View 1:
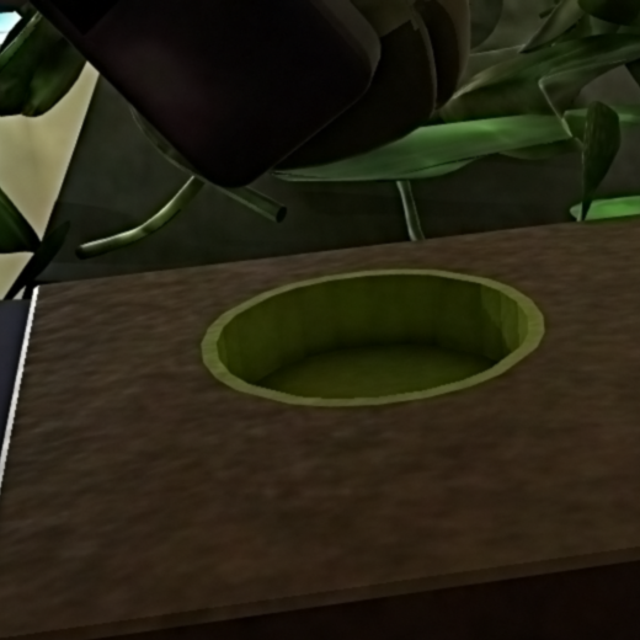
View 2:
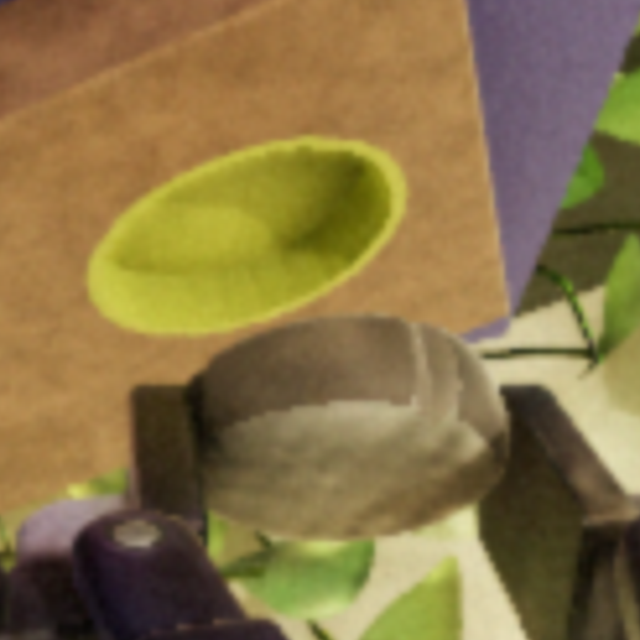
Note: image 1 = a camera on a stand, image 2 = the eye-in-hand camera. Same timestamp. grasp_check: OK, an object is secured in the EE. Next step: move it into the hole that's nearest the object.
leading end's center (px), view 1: [321, 102]
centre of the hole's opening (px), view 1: [371, 330]
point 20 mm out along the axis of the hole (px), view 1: [357, 164]
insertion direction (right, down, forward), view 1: [0.07, 0.90, 0.43]
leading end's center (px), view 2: [330, 383]
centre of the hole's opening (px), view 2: [247, 245]
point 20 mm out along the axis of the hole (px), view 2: [291, 362]
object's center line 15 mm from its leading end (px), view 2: [341, 484]
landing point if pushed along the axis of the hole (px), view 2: [268, 222]
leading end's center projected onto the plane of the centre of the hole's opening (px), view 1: [342, 322]

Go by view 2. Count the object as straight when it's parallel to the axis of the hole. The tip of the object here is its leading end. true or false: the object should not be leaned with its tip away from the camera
true

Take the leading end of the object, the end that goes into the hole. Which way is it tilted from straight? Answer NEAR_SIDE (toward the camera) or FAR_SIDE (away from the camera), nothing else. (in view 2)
FAR_SIDE

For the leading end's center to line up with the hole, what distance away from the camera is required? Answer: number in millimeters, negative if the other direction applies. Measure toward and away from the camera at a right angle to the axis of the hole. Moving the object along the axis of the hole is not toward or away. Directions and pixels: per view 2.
3.2

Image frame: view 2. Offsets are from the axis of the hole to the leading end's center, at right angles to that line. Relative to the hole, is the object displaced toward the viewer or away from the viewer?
Toward the viewer

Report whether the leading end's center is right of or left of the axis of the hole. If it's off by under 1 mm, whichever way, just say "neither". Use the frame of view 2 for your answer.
right

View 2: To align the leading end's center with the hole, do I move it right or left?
left

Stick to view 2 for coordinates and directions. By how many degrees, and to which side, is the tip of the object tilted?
12.3° to the right

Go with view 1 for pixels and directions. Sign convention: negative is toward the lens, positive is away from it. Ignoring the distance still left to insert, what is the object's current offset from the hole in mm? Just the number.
3.5

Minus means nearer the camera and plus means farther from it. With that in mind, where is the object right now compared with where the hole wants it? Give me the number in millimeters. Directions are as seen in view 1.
+3.5 mm
